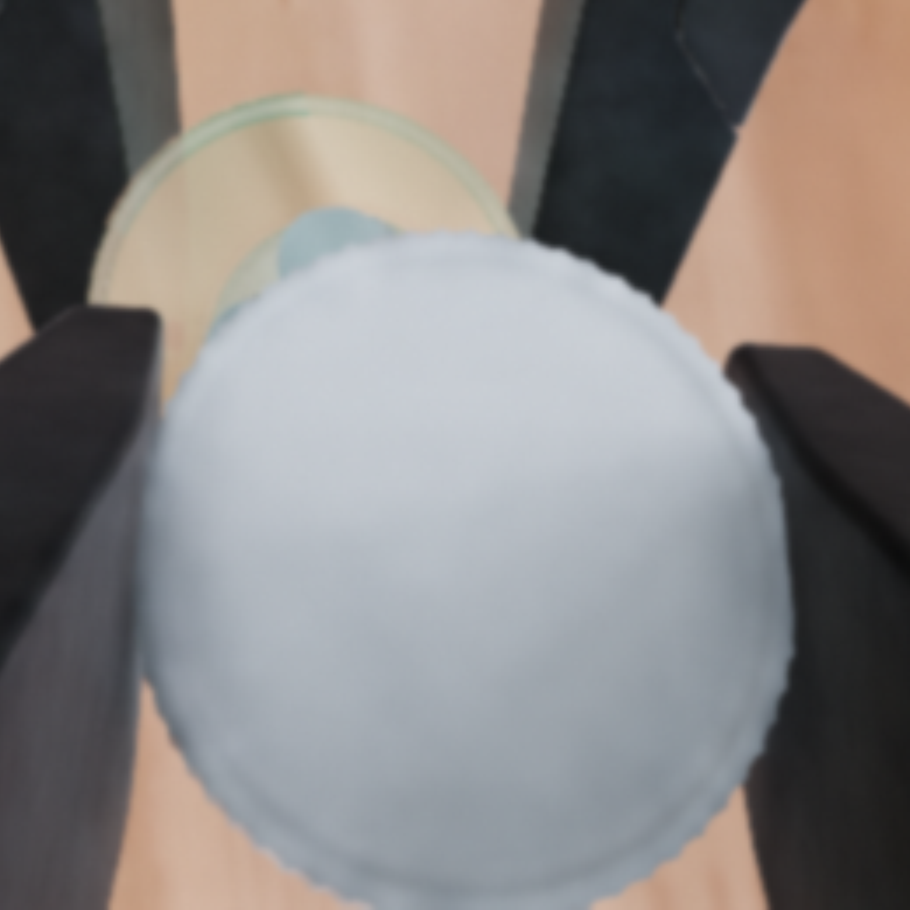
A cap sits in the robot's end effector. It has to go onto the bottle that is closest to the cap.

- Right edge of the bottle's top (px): (539, 319)
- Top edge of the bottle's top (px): (306, 92)
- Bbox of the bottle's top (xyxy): [89, 96, 536, 554]
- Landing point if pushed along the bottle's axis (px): (440, 555)
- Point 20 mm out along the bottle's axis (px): (293, 298)
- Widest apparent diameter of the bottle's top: 466 px
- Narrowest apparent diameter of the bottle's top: 447 px
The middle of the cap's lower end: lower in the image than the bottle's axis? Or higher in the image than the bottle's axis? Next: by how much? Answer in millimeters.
Lower, 11.2 mm
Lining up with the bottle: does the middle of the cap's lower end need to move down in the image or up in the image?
Up
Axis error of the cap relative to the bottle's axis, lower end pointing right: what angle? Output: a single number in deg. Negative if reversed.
-4
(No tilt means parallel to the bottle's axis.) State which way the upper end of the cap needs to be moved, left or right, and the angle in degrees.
Left, 4 degrees
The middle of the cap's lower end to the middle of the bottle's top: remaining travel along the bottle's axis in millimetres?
Unclear when looking along the axis: roughly 12 to 25 mm. A side view would settle it.
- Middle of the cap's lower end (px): (449, 577)
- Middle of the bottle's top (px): (309, 320)
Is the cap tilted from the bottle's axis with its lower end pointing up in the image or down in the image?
Down
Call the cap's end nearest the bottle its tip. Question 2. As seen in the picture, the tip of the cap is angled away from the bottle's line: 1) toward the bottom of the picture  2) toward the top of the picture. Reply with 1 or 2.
1
